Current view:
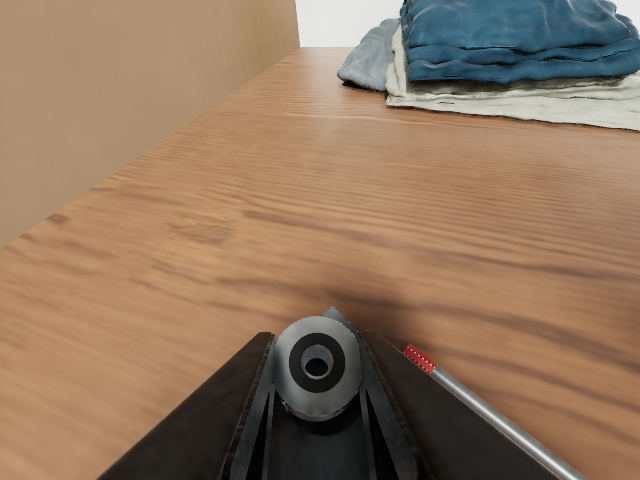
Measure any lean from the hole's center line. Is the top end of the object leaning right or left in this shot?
Right.
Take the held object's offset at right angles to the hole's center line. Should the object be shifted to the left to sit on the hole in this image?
No
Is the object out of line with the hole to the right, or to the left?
left
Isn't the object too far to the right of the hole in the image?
No
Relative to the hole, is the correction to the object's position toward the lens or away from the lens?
Toward the lens
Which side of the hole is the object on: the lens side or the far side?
the far side
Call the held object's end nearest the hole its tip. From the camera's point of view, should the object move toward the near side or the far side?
Toward the near side.
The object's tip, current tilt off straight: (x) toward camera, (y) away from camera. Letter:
y
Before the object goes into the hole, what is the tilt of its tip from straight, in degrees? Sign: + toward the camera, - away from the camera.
-6°
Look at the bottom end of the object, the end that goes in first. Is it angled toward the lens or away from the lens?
away
